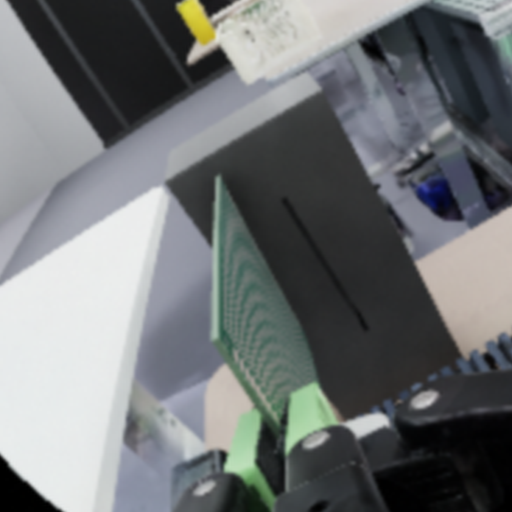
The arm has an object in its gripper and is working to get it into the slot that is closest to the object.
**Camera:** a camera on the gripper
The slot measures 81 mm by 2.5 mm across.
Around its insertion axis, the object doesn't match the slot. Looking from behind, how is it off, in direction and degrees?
Clockwise by 5°

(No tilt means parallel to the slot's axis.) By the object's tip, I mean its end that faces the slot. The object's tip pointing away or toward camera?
away

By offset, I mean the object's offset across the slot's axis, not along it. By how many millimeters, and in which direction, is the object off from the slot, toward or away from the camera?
17.5 mm toward the camera

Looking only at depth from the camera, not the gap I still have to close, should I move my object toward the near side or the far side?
Toward the far side.

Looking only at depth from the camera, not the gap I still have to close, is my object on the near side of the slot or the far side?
It's on the near side.

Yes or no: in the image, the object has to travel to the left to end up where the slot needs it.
No
